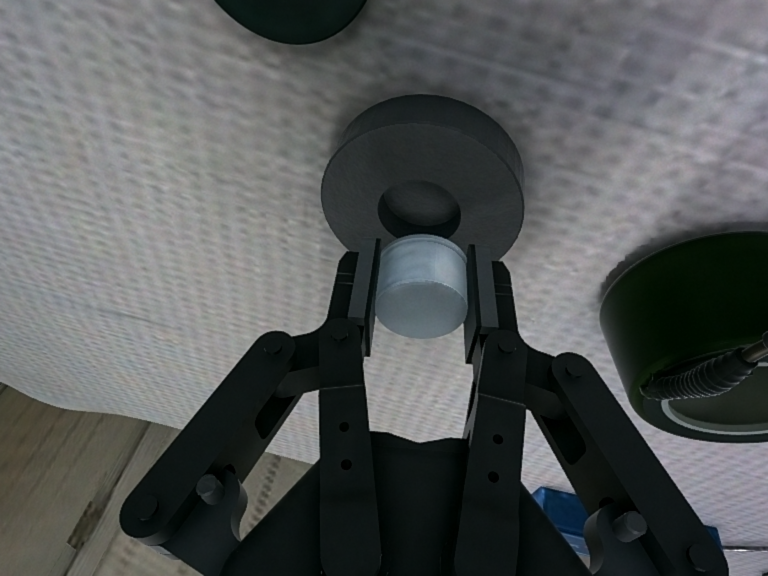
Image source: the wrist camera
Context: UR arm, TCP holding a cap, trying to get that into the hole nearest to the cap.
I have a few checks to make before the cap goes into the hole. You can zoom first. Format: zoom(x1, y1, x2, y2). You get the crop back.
zoom(290, 130, 510, 350)
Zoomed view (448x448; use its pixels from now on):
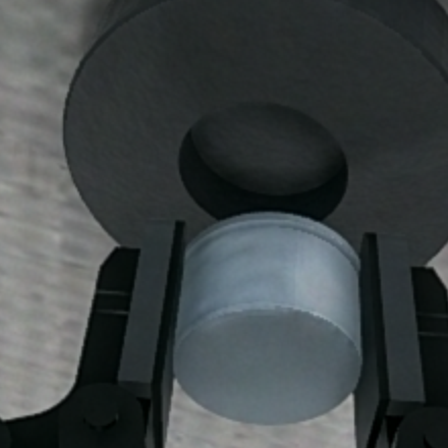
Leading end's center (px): x=269, y=281
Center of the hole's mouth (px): x=261, y=172
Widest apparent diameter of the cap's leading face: 187 px
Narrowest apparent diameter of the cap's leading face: 130 px
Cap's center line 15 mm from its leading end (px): x=266, y=343
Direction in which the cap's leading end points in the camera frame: [0.08, -0.74, 0.66]
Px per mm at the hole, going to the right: 4.9
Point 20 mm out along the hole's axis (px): x=246, y=240
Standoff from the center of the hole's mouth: 30.0 mm
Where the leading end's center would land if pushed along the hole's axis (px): x=289, y=174
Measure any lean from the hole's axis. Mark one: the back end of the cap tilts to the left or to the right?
right
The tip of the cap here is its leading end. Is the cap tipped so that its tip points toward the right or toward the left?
Its tip points toward the left.
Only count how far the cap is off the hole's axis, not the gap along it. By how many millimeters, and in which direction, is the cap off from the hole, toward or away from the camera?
0.9 mm toward the camera
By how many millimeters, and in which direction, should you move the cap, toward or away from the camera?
0.9 mm away from the camera
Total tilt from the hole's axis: 7°
